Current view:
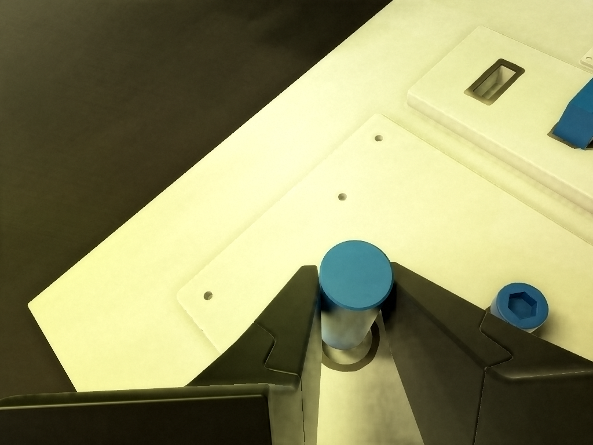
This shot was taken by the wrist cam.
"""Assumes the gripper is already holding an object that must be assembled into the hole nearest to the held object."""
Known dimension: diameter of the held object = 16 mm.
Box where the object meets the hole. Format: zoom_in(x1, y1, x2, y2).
zoom_in(280, 240, 440, 400)
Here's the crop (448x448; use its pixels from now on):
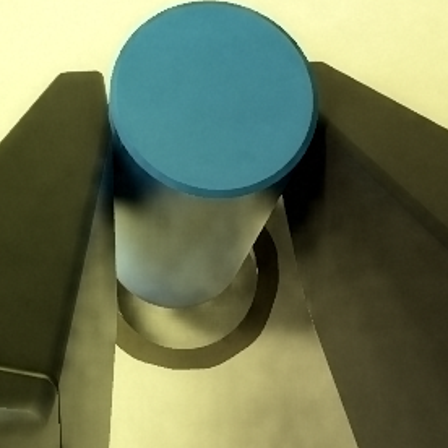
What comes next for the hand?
Swing the object's top 8° left, pivoting on its bottom. Move the object 1 mm right and 3 mm toward the bottom of the picture. Then guide it straight in.
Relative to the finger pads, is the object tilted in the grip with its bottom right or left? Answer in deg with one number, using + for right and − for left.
0
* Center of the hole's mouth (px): (181, 271)
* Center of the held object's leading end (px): (173, 236)
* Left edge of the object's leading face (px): (102, 237)
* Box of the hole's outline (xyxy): [108, 198, 256, 347]
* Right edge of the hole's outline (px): (257, 268)
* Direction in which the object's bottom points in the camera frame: [0.03, 0.44, 0.90]
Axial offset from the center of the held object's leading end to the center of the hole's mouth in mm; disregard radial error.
Unclear from nearly end-on: probably 0 to 10 mm. A look from the side would help.
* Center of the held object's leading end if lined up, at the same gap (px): (179, 265)
